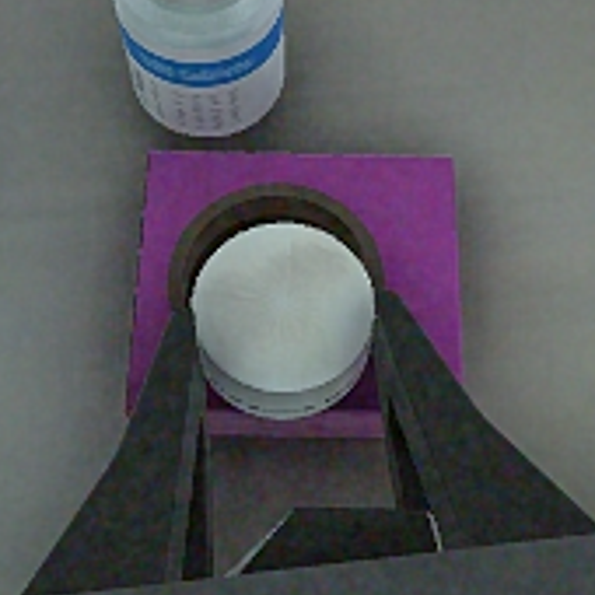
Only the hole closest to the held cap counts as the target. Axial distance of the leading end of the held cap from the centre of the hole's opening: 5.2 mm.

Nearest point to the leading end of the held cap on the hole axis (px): (275, 265)
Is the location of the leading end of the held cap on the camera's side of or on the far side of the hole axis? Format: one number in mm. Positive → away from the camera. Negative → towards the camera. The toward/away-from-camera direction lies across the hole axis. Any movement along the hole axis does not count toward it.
-11
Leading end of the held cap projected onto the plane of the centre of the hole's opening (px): (283, 343)
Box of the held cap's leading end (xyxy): [194, 251, 371, 418]
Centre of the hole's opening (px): (275, 278)
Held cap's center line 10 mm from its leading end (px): (283, 309)
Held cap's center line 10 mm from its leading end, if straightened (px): (282, 308)
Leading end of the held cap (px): (282, 332)
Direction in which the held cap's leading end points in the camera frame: [-0.06, 0.42, 0.91]
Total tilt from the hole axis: 1.5°
